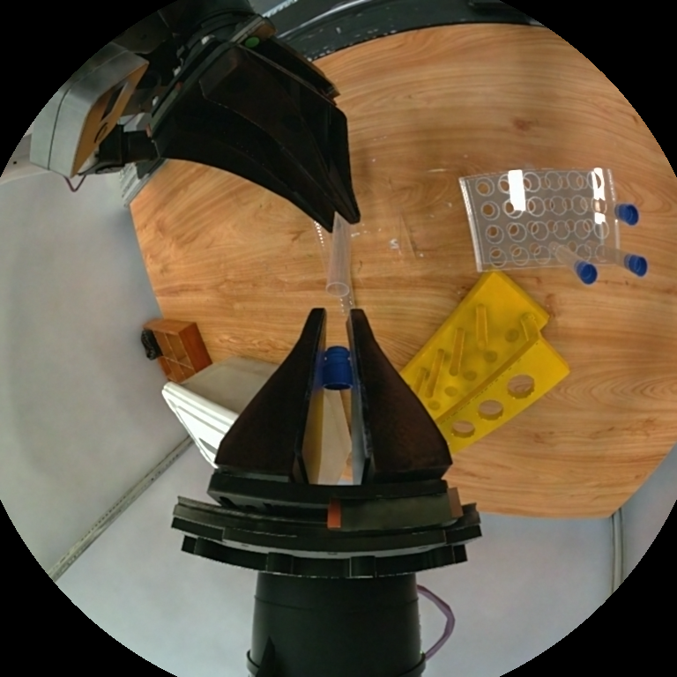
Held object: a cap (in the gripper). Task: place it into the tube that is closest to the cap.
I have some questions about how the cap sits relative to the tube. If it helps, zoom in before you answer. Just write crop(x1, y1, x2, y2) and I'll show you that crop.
crop(250, 230, 410, 390)
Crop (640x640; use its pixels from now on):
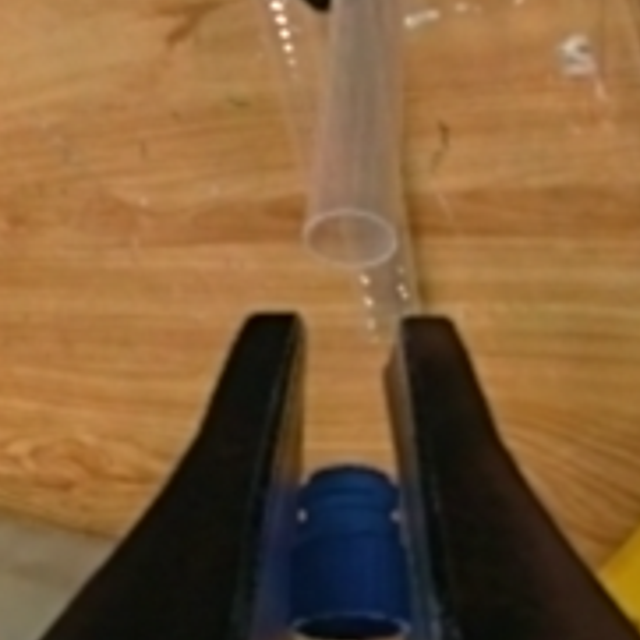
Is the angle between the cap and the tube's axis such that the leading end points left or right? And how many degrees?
left, 4°
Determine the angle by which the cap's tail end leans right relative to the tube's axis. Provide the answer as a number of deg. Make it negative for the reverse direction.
4
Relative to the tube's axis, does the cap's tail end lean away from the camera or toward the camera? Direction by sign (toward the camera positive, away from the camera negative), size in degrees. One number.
-1
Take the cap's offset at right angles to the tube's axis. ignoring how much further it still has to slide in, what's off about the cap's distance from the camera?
it's too close
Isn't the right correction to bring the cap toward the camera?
No
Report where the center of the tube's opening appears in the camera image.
x=350, y=240
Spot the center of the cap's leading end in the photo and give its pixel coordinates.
x=348, y=480
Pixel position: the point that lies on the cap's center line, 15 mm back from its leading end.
x=349, y=613
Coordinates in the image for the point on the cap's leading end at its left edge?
x=298, y=479
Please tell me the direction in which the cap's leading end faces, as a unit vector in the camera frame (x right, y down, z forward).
[-0.01, -0.91, 0.42]
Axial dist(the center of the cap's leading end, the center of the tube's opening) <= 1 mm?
no
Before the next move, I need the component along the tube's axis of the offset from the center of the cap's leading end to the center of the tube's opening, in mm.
35.2 mm
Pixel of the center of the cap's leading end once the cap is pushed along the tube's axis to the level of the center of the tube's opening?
x=366, y=220
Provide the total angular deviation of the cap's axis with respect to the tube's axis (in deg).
4°
